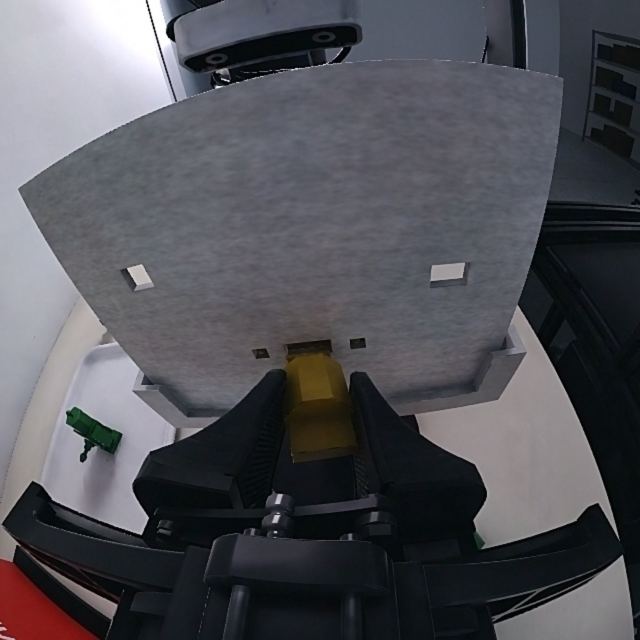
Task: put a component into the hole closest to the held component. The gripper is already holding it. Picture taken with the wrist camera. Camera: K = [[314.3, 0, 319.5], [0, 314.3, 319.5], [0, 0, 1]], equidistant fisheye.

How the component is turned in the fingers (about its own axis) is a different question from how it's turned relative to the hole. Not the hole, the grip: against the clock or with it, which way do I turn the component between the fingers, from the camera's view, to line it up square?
with

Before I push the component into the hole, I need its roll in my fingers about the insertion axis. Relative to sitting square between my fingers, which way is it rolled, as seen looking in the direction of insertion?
Counterclockwise

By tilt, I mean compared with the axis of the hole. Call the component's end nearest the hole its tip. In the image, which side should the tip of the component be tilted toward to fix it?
Right

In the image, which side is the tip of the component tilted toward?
Left

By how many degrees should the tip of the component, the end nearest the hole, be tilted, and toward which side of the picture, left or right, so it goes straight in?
7° to the right

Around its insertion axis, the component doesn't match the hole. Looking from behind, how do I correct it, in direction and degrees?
Counter-clockwise by 7°

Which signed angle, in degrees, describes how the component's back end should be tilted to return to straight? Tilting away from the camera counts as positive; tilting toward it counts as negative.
+14°

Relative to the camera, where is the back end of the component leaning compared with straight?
Toward the camera

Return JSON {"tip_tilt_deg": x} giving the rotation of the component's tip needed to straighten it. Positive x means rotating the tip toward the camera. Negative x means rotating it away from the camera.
{"tip_tilt_deg": 14}
